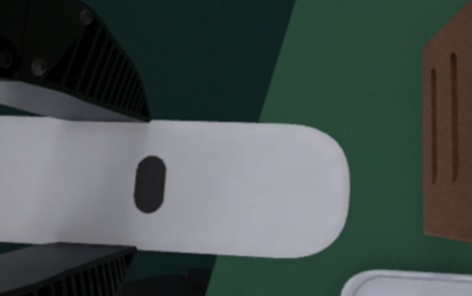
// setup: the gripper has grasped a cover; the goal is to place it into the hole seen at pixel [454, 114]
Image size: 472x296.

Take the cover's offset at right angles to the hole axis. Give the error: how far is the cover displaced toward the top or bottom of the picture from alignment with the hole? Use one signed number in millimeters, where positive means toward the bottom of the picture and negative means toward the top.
+24 mm
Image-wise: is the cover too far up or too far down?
Too far down
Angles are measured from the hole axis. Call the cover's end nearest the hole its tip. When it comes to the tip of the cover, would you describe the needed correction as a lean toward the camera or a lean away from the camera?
Away
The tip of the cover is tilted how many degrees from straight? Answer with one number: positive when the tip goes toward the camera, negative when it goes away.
+15°
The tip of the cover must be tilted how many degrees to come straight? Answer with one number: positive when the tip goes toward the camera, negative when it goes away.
-15°
